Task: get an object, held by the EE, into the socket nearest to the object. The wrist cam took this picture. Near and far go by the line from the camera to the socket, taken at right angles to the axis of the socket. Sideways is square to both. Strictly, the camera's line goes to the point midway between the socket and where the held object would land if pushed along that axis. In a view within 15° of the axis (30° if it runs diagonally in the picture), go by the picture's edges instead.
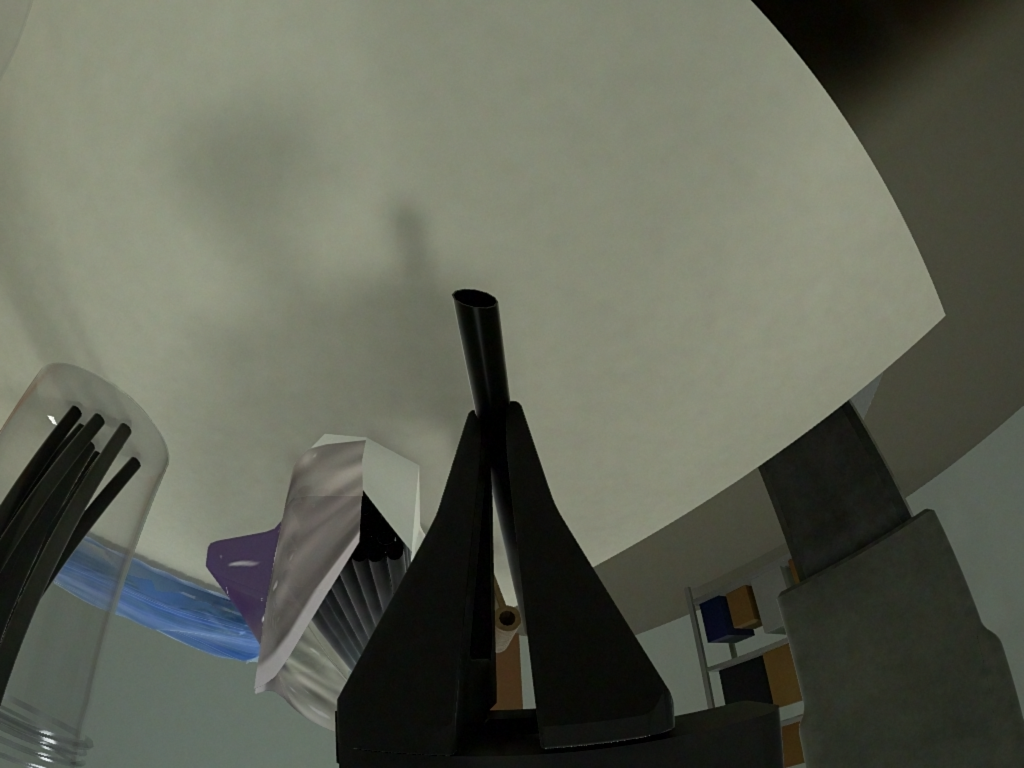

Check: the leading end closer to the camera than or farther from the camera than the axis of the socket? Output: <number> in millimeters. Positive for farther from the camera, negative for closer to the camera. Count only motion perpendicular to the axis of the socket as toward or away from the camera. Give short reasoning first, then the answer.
Leading end at [531, 629], socket at [507, 618]
Gap along the axis ≈ 8.0 mm
Pushed straight in, it lands at [528, 632]
Its miss has a component of 3.1 px closer to the camera
Scale that way ≈ 1.51 px/mm
Offset = 3.1 / 1.51 = 2.1 mm
Answer: -2.1

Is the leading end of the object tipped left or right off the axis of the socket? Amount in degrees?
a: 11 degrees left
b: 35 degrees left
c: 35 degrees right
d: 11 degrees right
d

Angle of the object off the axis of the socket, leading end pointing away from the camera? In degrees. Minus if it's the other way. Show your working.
Leading end at [531, 629]
50 mm back along its center line: [526, 604]
If it were straight, that would be at [548, 602]
The difference has a component of 10.6 px closer to the camera
At about 1.8 px/mm, that's 10.6 / 1.8 = 5.9 mm
Its rear end leans asin(5.9 / 50) = 7° that way, so its leading end points farther from the camera
Answer: 7

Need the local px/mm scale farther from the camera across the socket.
1.5

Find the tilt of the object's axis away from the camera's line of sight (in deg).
15 degrees

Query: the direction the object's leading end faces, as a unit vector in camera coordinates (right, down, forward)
[0.08, 0.70, 0.71]

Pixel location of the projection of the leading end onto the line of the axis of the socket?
[509, 614]
